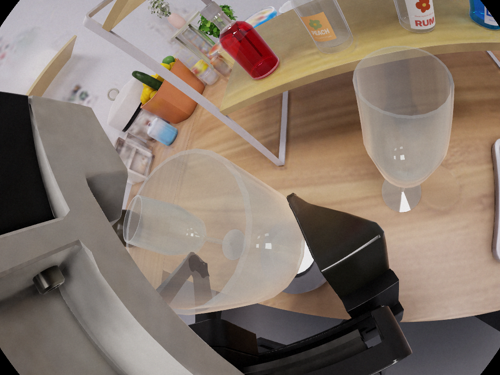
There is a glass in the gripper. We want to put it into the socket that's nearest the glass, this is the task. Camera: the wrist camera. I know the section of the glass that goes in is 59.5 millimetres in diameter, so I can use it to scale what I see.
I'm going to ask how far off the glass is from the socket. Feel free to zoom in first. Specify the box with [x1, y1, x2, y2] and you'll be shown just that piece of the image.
[80, 65, 390, 375]
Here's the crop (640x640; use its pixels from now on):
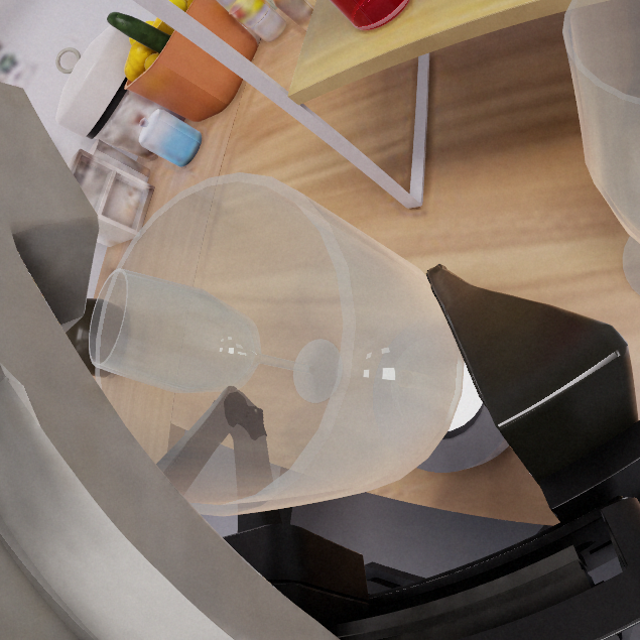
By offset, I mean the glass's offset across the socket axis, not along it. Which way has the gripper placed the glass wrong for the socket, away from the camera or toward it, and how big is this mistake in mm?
Toward the camera, 10.4 mm.
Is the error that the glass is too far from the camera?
No
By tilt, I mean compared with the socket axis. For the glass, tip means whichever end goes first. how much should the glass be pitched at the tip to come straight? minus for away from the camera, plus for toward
+14°
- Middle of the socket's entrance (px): (440, 391)
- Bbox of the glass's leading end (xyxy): [390, 335, 487, 432]
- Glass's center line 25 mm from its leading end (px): (428, 382)
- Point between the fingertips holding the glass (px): (333, 347)
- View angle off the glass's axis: 12 deg
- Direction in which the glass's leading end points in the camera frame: [0.40, 0.32, 0.86]
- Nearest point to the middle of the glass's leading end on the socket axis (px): (421, 388)
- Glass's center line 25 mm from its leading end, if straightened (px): (418, 379)
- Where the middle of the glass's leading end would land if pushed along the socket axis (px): (455, 386)
